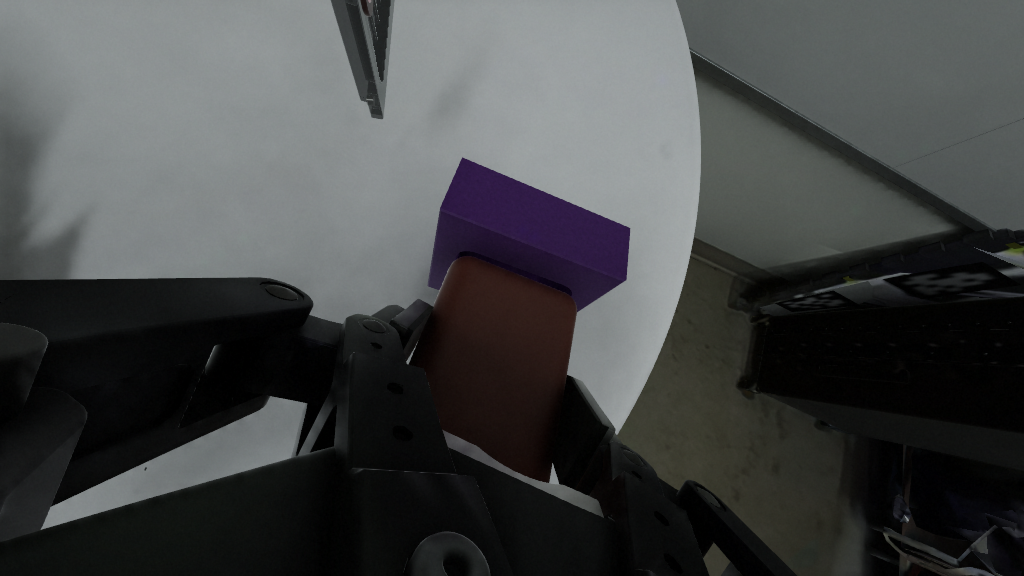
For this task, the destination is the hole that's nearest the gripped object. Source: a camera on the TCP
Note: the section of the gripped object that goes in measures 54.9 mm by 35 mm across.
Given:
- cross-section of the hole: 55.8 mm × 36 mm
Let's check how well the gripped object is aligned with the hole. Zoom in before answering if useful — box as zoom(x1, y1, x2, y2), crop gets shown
zoom(270, 150, 660, 540)
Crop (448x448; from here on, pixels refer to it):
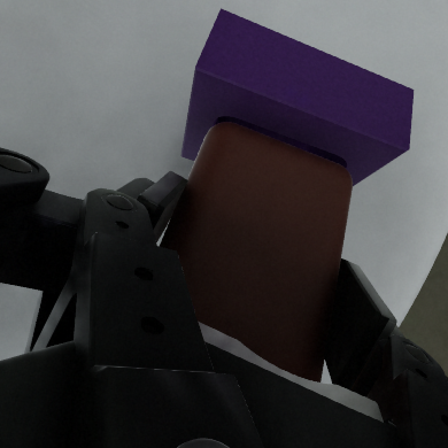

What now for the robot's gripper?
Swing the gripped object's rear end 2° further from the camera, pivoting on its leading end. Move the gripped object 1.2 mm to the left and 12.1 mm further from the camera. Then slide it straight in.

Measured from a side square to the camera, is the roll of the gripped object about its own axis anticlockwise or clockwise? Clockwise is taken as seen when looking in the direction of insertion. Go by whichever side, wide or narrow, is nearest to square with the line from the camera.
clockwise
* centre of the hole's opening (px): (274, 155)
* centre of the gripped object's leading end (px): (277, 157)
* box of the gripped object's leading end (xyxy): [212, 114, 350, 190]
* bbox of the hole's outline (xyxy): [205, 110, 354, 189]
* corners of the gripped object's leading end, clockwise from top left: (224, 114), (350, 164), (319, 190), (212, 150)
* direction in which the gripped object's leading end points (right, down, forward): [0.24, -0.84, 0.49]

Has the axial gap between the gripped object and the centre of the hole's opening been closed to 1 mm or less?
no
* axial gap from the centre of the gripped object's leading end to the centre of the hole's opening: 6.6 mm
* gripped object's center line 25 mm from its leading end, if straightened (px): (261, 218)
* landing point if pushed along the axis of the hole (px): (281, 142)
